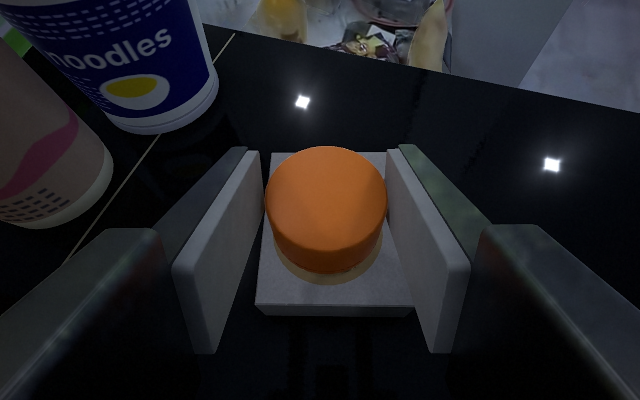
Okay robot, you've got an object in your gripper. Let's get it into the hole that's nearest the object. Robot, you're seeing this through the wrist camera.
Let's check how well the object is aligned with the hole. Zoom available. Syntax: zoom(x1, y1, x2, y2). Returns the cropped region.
zoom(230, 140, 480, 390)
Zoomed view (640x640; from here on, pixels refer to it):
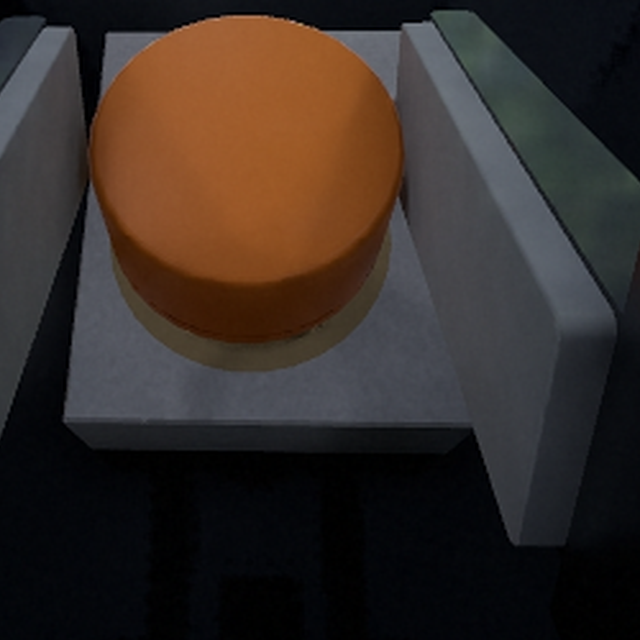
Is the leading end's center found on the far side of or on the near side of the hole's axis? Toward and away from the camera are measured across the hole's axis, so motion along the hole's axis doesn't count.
near side
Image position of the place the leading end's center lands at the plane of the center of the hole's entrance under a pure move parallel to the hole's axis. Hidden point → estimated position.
(250, 297)
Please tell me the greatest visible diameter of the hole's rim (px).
236
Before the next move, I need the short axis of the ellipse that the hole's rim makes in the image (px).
217
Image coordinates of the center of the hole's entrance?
(249, 231)
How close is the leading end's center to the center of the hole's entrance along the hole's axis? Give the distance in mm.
32 mm
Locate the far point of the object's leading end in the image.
(242, 95)
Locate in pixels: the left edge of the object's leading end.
(109, 214)
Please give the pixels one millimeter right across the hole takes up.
6.3
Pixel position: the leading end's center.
(246, 210)
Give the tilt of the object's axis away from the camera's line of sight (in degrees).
25
